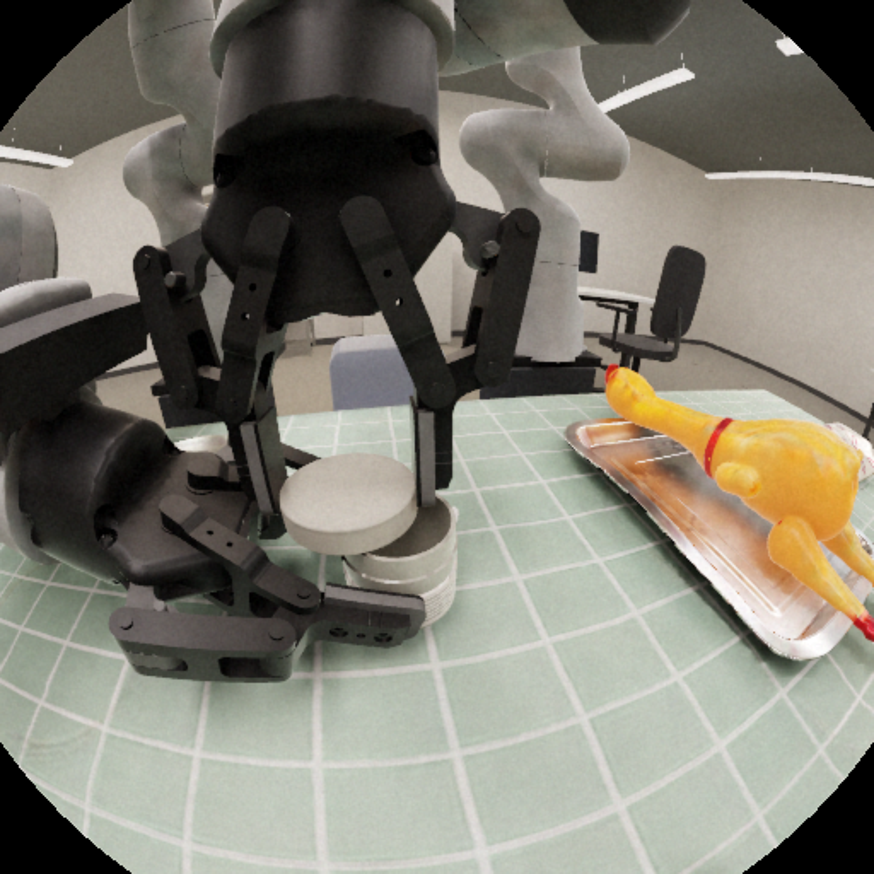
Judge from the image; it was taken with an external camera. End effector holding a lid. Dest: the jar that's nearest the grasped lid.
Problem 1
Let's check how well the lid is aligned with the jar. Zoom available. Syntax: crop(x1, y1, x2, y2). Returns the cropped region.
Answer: crop(230, 320, 590, 680)
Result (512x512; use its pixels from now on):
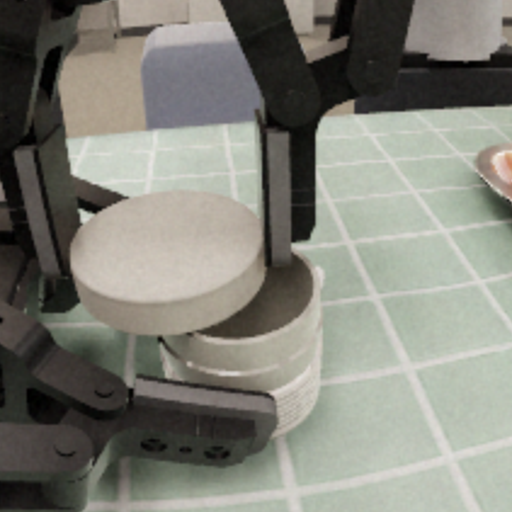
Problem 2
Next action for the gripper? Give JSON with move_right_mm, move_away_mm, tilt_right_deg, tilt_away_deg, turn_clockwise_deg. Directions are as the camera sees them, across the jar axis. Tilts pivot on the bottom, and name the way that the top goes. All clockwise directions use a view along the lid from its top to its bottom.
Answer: {"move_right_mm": 17.6, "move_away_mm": -6.4, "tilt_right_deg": 1, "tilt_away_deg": -1, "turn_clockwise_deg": 0}
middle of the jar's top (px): (236, 283)
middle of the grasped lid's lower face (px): (170, 270)
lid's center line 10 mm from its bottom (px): (165, 240)
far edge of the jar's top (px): (226, 235)
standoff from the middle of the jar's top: 2 mm
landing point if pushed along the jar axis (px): (171, 275)
